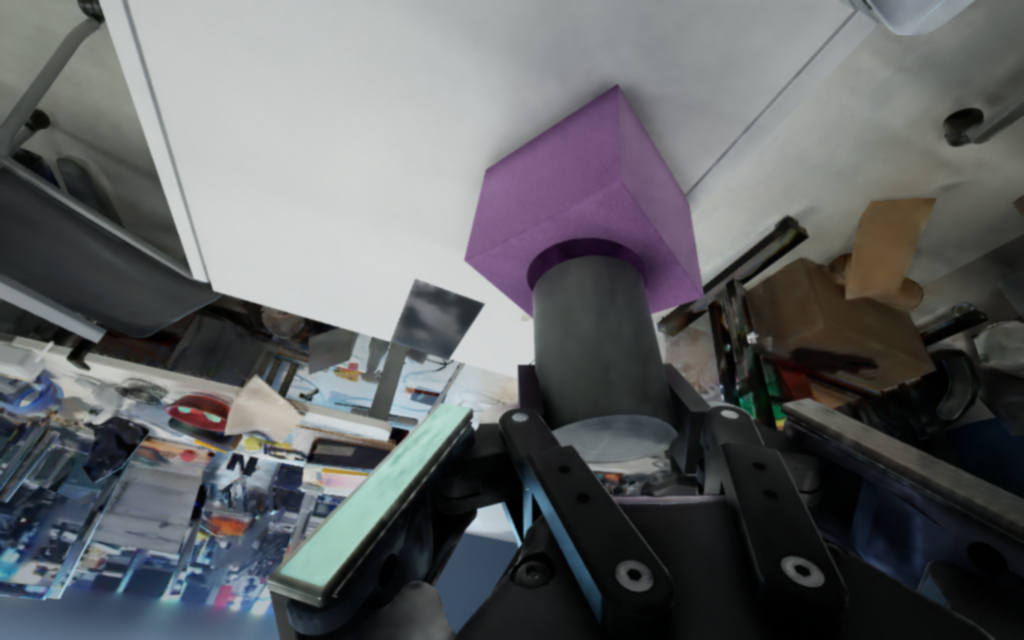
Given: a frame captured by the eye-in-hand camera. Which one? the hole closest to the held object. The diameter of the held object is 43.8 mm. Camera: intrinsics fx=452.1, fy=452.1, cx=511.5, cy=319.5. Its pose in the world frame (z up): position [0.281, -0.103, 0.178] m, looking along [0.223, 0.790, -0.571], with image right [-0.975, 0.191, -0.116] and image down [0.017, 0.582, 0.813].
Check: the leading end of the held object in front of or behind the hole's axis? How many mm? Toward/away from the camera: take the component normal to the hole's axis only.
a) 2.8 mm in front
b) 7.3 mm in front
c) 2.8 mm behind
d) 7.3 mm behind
c

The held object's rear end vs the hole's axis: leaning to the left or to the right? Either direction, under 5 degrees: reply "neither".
Right

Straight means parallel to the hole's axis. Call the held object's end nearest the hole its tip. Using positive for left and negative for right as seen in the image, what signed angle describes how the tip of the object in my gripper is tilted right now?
7.3°

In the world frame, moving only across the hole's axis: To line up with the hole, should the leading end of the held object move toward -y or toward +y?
-y

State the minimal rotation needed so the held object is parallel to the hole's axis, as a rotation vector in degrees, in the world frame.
[1, 7, 0]

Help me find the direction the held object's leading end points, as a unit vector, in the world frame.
[0.13, -0.01, -0.99]
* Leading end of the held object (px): (587, 292)
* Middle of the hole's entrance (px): (586, 281)
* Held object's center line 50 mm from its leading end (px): (603, 407)
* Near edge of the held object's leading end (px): (588, 253)
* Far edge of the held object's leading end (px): (586, 323)
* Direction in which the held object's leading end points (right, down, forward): [-0.01, -0.81, 0.58]
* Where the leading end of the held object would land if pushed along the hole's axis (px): (587, 285)
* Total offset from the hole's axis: 2.8 mm
